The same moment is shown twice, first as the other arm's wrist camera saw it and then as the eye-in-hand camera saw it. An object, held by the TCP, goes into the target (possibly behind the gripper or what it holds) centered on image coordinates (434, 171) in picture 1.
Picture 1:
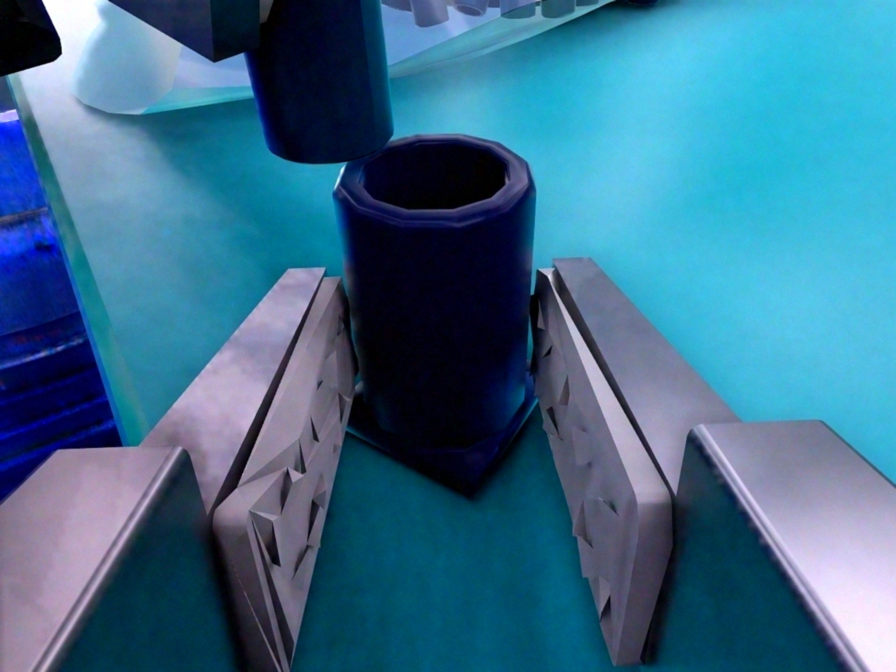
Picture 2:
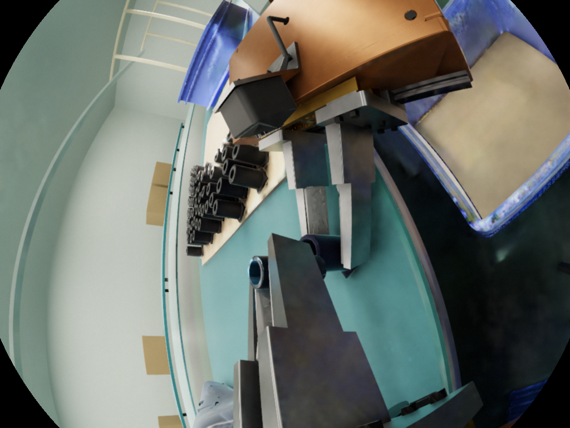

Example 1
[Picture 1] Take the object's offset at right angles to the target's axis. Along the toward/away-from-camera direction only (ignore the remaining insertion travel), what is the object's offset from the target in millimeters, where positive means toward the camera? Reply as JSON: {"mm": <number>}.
{"mm": -6.5}
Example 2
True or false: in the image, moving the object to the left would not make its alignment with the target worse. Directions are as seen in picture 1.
False
